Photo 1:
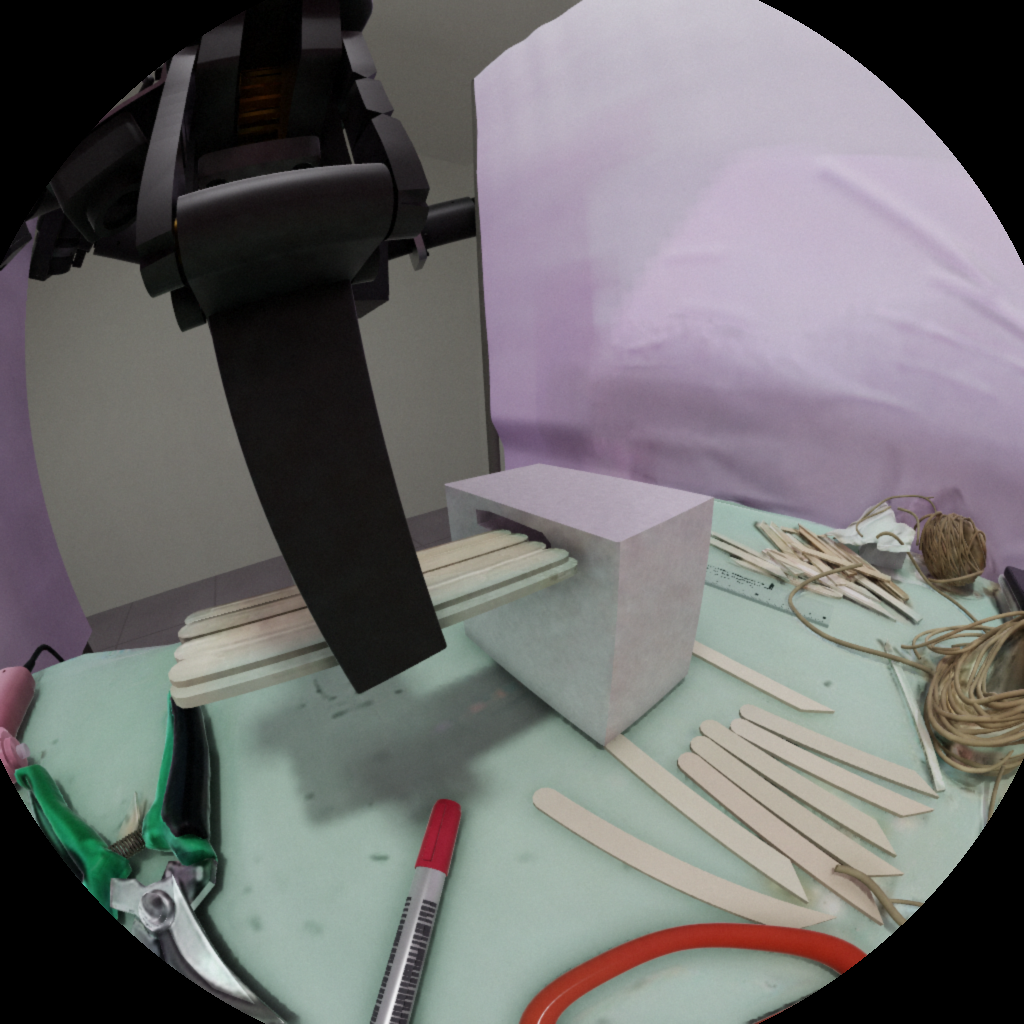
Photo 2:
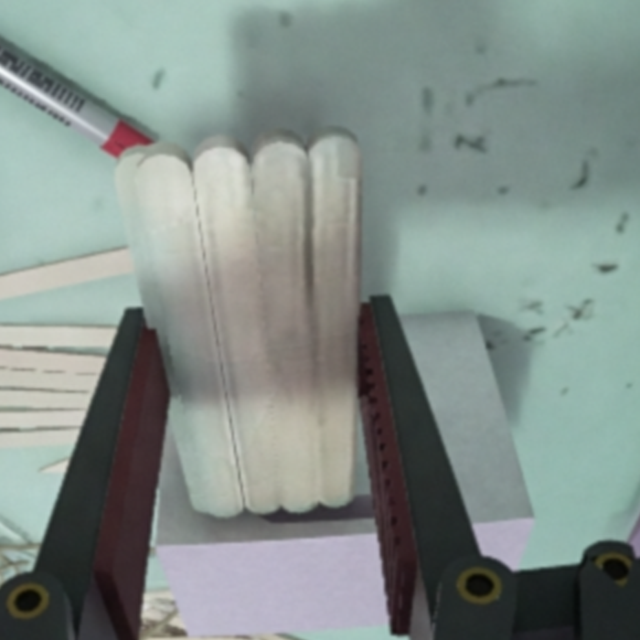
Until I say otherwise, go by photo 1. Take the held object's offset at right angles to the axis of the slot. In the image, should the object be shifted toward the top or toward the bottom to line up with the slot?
Toward the top
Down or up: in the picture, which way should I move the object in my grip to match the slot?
up
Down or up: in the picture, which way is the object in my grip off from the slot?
down
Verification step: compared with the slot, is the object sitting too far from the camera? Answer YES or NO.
NO
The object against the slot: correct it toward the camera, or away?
away
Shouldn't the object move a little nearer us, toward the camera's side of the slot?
No
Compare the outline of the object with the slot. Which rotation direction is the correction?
Clockwise
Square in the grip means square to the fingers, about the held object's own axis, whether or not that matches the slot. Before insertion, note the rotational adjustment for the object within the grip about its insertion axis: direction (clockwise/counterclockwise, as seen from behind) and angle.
Clockwise, 3°
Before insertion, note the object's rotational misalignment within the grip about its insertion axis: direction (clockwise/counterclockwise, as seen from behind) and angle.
Counterclockwise, 3°
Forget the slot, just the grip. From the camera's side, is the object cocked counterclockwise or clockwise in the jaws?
counterclockwise
